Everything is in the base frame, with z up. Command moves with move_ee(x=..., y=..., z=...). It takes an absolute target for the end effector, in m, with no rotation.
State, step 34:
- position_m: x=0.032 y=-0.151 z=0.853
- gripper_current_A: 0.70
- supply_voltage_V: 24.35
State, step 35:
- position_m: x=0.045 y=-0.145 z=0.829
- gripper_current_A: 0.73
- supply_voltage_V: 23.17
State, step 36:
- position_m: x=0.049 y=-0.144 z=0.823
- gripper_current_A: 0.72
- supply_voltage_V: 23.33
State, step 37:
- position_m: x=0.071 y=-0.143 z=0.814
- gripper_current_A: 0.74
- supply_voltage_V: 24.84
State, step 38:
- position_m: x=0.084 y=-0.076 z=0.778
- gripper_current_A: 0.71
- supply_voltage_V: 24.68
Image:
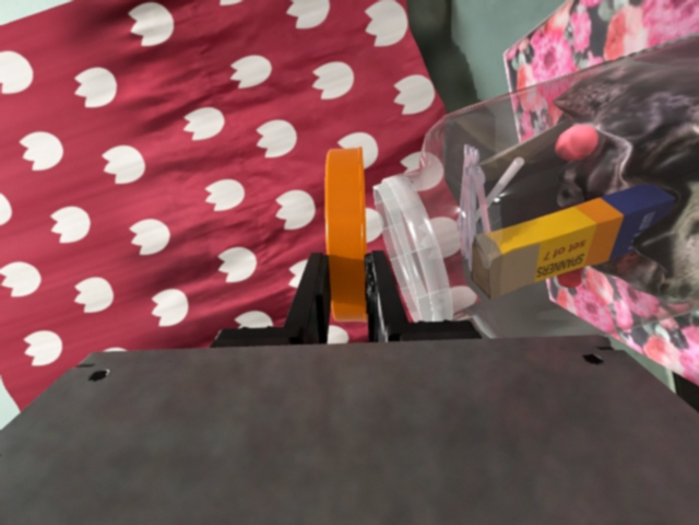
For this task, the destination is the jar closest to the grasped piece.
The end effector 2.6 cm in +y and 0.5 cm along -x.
move_ee(x=0.079, y=-0.050, z=0.778)
